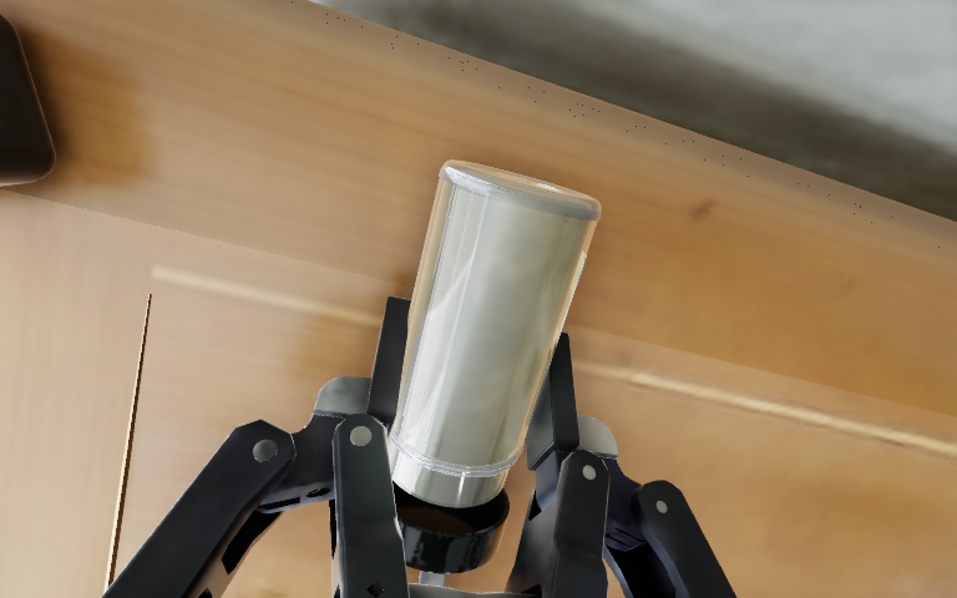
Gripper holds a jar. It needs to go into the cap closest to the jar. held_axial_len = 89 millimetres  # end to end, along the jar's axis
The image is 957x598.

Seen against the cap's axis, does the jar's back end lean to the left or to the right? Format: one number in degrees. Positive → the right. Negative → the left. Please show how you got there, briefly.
Leading end at (444, 460)
50 mm back along its center line: (485, 316)
If it were straight, that would be at (481, 308)
The difference has a component of 5.3 px to the right
At about 3.46 px/mm, that's 5.3 / 3.46 = 1.5 mm
Its back end leans asin(1.5 / 50) = 2° that way, so its leading end points to the left
Answer: 2
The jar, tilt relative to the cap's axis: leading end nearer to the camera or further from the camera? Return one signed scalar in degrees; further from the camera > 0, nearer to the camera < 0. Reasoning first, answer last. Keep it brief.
Leading end at (444, 460)
50 mm back along its center line: (485, 316)
If it were straight, that would be at (481, 308)
The difference has a component of 4.5 px nearer to the camera
At about 0.69 px/mm, that's 4.5 / 0.69 = 6.5 mm
Its back end leans asin(6.5 / 50) = 7° that way, so its leading end points further from the camera
Answer: 7
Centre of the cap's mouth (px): (441, 487)
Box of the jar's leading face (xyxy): [382, 423, 505, 507]
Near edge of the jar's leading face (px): (433, 504)
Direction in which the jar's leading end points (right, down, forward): [-0.25, 0.92, 0.30]
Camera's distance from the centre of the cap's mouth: 16.7 cm
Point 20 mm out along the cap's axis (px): (455, 430)
